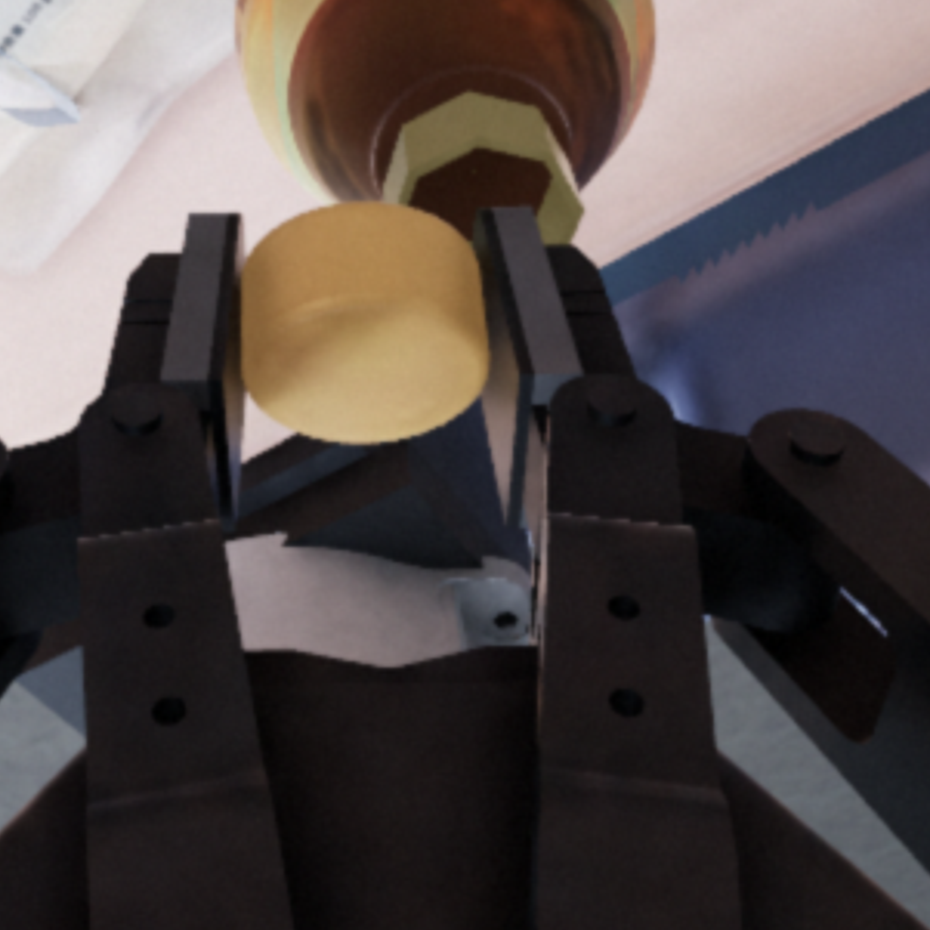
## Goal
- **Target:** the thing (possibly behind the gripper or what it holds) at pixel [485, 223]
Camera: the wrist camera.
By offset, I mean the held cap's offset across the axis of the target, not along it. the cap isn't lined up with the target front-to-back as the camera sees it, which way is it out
back, away from the camera

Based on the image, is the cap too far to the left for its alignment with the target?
Yes

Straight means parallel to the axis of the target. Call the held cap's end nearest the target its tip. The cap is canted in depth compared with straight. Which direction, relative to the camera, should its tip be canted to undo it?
Away from the camera
